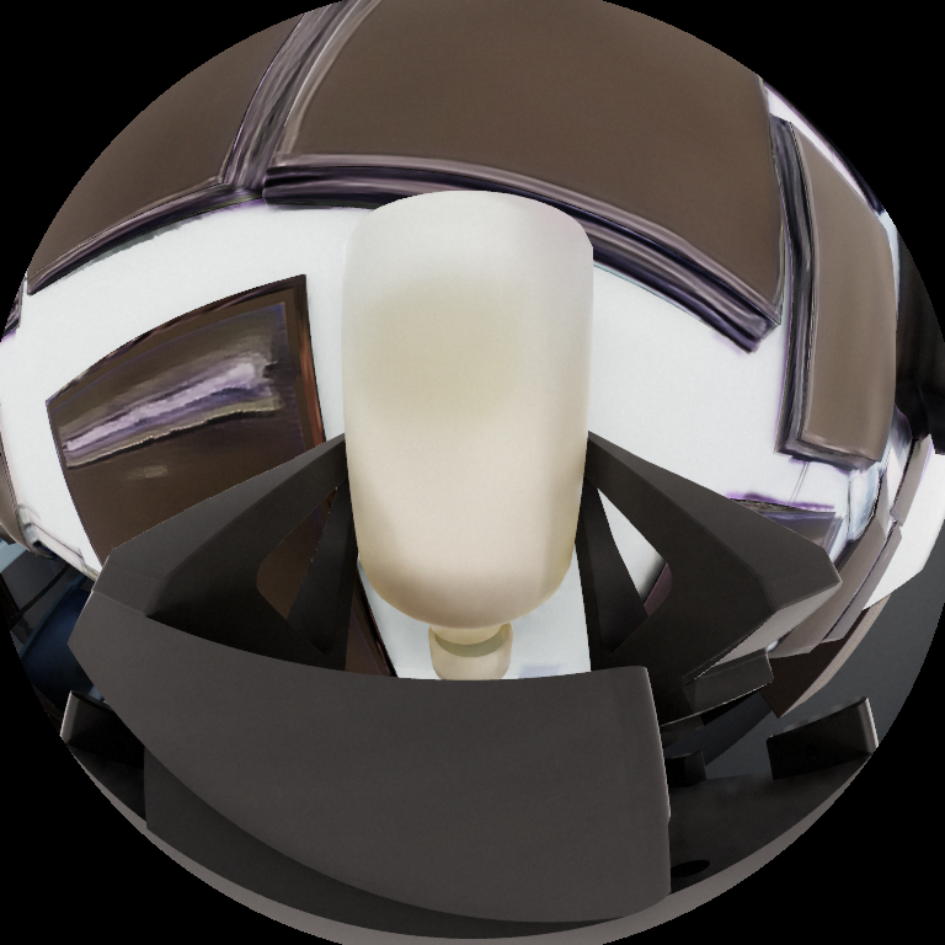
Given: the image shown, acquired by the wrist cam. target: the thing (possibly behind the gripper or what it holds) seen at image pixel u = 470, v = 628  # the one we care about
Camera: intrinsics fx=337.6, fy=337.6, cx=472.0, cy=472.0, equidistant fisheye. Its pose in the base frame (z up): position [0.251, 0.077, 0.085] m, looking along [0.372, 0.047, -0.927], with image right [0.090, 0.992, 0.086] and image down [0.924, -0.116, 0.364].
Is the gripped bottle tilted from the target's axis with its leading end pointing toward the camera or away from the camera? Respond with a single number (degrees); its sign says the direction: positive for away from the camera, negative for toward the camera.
-1

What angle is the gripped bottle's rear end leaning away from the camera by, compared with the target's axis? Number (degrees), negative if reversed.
1

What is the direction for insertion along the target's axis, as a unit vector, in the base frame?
[1.00, -0.09, 0.01]

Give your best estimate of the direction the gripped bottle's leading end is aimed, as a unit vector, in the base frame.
[0.99, -0.11, 0.02]

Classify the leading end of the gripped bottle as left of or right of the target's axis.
Left

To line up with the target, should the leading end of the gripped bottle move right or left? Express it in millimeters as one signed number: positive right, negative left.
1.8

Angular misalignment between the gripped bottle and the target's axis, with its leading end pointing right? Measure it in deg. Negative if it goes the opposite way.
-1

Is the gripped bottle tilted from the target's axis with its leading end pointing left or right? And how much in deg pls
Left, 1°

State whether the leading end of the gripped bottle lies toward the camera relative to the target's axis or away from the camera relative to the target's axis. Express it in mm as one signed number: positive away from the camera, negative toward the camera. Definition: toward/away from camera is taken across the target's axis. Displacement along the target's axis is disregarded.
0.2
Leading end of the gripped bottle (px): [465, 617]
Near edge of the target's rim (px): [471, 657]
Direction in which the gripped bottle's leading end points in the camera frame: [-0.01, 0.94, 0.34]
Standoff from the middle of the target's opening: 6.0 mm
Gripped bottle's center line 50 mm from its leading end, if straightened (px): [463, 483]
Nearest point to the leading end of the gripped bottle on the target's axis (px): [470, 617]
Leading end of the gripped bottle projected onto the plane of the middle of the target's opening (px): [465, 628]
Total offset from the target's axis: 1.8 mm
